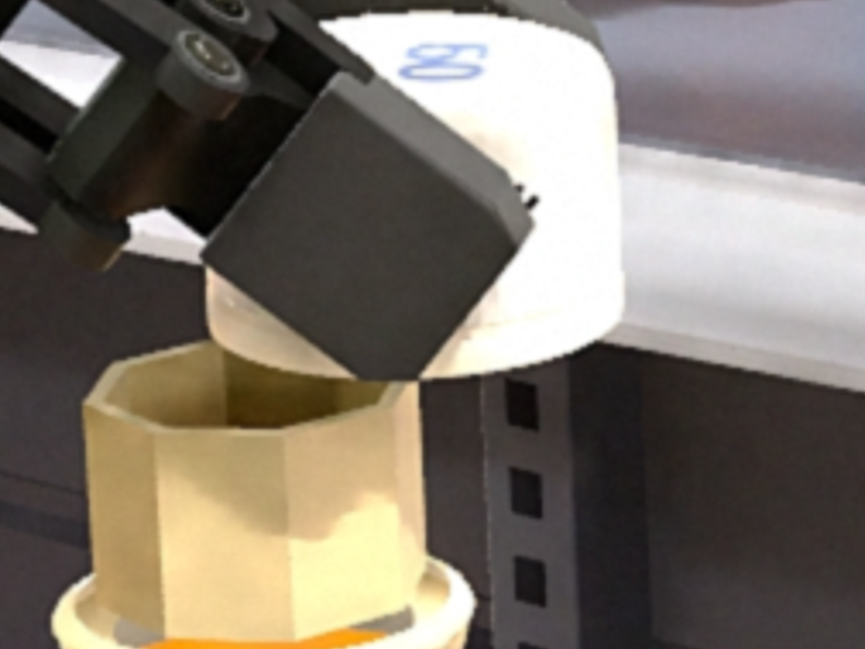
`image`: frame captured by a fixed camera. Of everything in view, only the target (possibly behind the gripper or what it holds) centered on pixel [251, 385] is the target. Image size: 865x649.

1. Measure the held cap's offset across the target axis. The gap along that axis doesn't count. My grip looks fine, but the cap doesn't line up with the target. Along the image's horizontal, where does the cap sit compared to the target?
To the right of it.

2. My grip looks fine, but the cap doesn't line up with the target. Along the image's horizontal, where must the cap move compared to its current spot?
To the left of it.

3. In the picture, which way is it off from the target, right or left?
right

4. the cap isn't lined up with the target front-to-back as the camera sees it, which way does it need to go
back, away from the camera

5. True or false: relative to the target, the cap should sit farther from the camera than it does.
True
